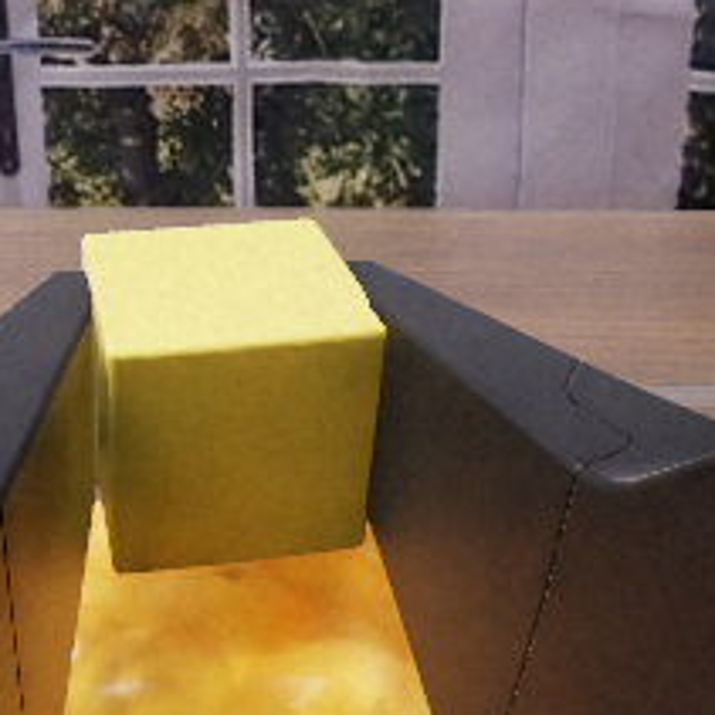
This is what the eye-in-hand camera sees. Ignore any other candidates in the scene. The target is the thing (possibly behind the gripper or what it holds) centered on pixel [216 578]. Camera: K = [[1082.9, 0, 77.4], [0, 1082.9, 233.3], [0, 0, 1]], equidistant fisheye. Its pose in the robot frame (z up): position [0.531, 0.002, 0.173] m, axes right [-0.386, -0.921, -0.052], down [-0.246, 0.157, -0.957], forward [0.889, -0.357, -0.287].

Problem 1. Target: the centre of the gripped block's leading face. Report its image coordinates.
(218, 488)
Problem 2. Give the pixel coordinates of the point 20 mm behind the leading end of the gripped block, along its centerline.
(223, 320)
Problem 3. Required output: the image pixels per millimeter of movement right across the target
9.5
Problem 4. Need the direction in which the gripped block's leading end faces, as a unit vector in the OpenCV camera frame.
[0.04, 0.91, 0.40]
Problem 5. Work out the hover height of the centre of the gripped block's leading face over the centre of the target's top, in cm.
0.9 cm
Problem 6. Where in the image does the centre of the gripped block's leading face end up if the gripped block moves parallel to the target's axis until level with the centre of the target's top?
(217, 563)
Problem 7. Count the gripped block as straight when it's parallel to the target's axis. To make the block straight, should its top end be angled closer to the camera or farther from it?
It should be angled farther from the camera.
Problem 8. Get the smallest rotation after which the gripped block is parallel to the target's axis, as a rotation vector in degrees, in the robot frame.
[2, 7, 0]
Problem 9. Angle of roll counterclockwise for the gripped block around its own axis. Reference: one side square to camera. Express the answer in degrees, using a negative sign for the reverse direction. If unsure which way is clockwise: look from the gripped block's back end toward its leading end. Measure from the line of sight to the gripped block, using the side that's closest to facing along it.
12.1
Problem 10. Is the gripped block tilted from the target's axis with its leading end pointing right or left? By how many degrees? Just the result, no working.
left, 1.4°
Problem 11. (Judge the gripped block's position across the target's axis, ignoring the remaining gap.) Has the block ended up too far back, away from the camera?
Yes
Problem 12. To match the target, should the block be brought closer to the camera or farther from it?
Closer
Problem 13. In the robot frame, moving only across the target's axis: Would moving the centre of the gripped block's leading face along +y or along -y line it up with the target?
+y
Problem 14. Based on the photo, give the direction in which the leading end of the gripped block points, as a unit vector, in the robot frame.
[0.12, -0.04, -0.99]
